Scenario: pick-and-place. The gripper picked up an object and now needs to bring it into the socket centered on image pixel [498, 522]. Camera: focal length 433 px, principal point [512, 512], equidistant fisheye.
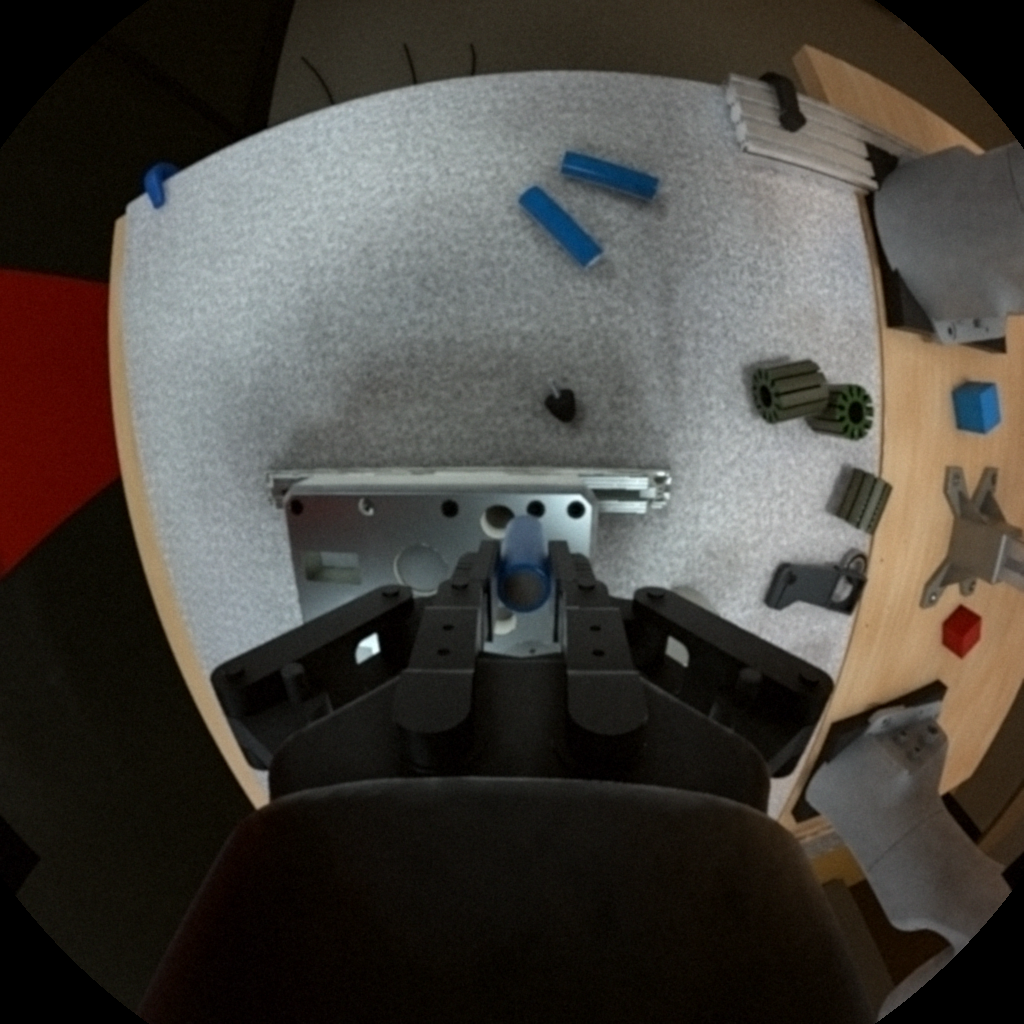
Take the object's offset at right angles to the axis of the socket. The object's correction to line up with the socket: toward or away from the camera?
Away

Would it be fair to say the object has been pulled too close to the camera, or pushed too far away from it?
pulled

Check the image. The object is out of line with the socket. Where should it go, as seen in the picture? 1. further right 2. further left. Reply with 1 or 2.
2

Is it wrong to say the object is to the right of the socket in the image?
No

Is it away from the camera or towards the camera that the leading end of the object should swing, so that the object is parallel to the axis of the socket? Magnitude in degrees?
towards, 0.8 degrees

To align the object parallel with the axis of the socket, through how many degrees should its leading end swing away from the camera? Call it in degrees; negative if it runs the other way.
-0.8
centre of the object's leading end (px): [525, 533]
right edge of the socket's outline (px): [516, 524]
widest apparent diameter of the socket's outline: 35 px
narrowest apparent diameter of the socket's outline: 34 px
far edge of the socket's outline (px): [496, 538]
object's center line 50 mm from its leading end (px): [523, 573]
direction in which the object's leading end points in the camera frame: [0.04, -0.24, 0.97]
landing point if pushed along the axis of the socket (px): [525, 517]
